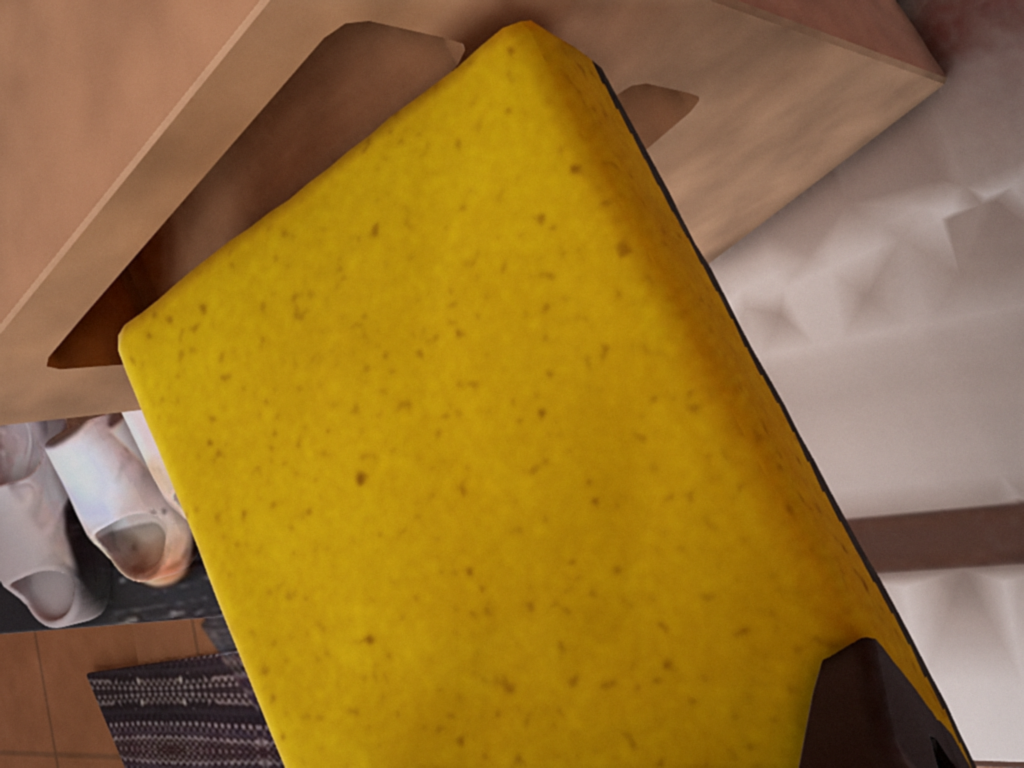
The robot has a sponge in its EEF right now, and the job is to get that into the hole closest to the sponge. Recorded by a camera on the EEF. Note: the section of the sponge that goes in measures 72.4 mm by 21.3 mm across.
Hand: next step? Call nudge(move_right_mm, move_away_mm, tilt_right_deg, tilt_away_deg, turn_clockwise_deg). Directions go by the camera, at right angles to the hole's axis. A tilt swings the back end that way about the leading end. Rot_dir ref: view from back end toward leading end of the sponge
nudge(-12.9, 2.1, 1, -1, -11)
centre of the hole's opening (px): [240, 219]
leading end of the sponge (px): [338, 193]
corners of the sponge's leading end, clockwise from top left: [106, 327], [515, 3], [587, 49], [206, 335]
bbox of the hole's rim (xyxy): [35, 15, 477, 371]
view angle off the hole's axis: 63 degrees
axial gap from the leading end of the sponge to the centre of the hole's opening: 3 mm
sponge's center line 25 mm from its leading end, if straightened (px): [421, 357]
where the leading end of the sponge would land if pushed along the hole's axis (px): [327, 171]
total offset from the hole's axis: 13 mm
